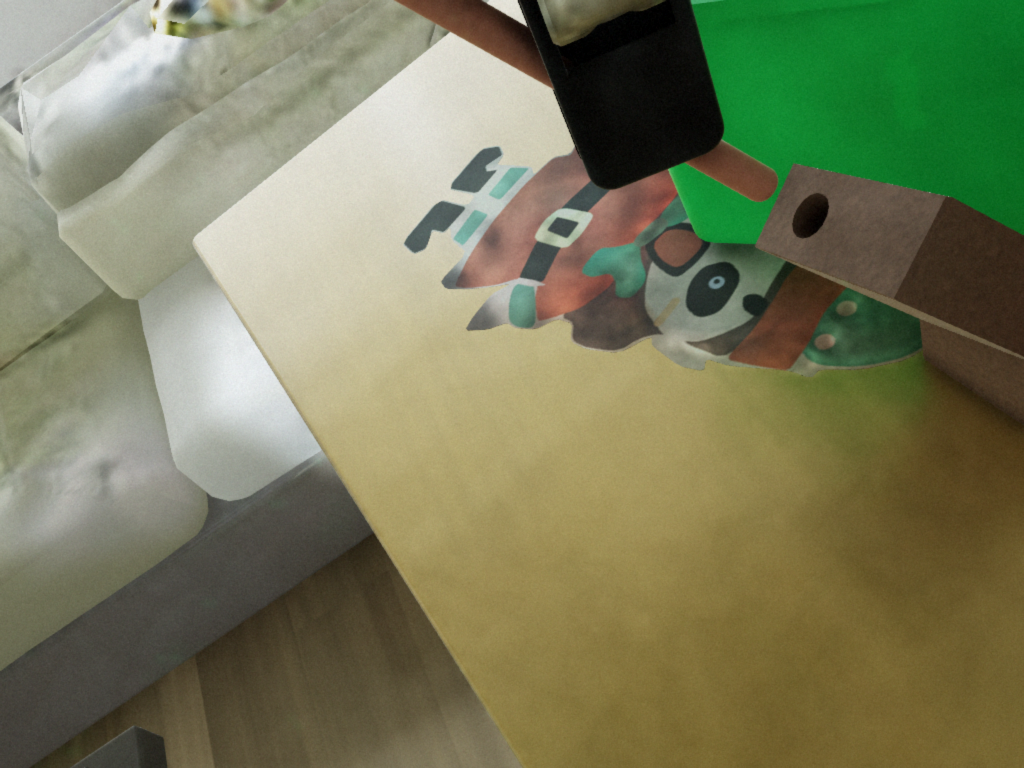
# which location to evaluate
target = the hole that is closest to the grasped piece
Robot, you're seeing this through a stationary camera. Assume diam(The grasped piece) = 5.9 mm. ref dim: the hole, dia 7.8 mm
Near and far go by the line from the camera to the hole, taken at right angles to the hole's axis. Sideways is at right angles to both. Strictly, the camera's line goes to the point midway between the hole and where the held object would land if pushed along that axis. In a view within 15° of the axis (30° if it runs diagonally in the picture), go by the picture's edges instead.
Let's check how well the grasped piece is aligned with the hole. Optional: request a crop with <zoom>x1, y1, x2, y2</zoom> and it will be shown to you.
<zoom>670, 110, 870, 310</zoom>
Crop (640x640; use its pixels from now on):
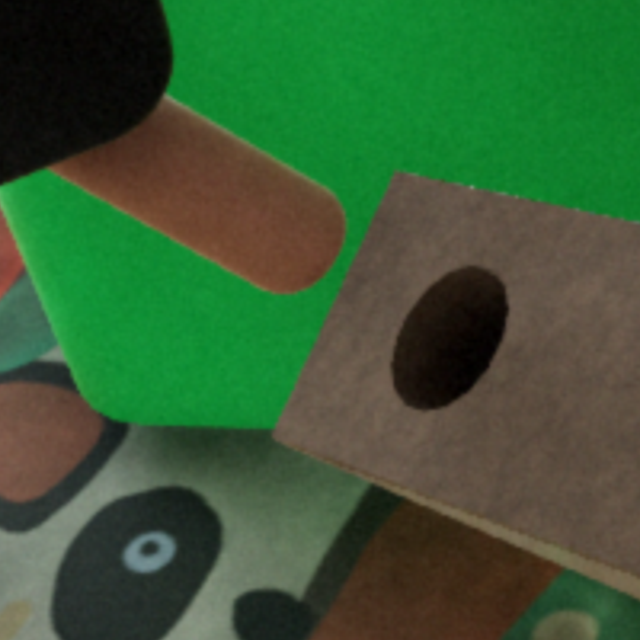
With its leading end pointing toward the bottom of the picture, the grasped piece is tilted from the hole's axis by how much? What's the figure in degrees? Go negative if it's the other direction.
4
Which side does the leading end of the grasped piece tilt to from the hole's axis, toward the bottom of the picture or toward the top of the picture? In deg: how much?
4° down
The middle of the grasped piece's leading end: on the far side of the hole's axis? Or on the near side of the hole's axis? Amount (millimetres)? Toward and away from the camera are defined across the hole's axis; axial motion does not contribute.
5.0 mm to the far side
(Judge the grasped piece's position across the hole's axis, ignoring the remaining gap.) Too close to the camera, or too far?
Too far.
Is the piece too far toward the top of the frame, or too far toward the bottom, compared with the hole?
Too far toward the top
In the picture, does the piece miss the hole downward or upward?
It misses upward in the picture.
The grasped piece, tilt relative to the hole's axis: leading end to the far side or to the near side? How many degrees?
7° to the near side
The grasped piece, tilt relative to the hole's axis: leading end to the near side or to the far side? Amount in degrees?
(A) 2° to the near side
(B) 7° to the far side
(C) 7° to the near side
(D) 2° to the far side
C
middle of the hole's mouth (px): (448, 338)
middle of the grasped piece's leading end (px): (322, 255)
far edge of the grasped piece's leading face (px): (298, 244)
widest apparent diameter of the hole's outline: 158 px
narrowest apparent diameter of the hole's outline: 95 px
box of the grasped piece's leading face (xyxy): [284, 203, 361, 306]
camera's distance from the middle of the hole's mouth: 15.8 cm
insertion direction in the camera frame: [0.87, 0.26, 0.42]
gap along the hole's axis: 6.0 mm
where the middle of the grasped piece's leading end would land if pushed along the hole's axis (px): (405, 294)
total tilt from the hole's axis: 8°
